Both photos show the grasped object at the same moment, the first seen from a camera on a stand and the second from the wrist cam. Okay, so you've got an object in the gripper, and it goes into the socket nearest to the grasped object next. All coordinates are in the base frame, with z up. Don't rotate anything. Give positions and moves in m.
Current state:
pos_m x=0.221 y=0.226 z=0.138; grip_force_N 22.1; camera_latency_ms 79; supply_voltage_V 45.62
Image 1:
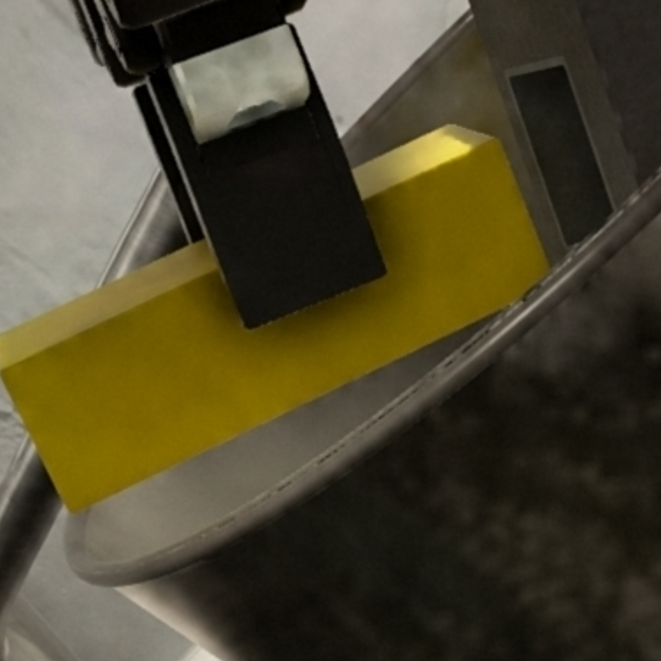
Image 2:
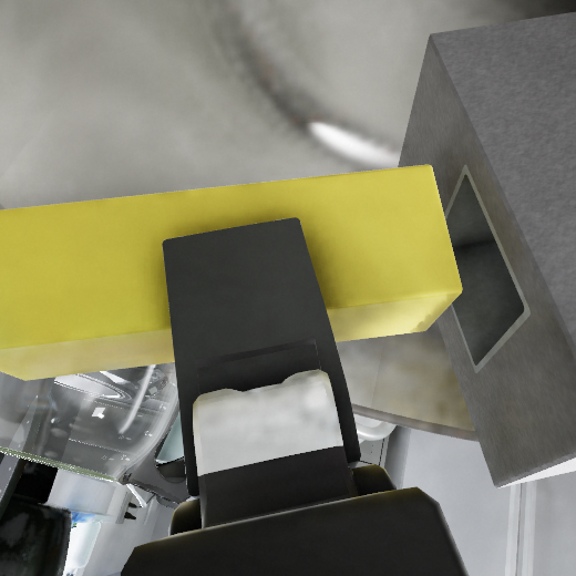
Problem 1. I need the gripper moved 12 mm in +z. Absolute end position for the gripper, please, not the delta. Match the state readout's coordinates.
x=0.221 y=0.226 z=0.150
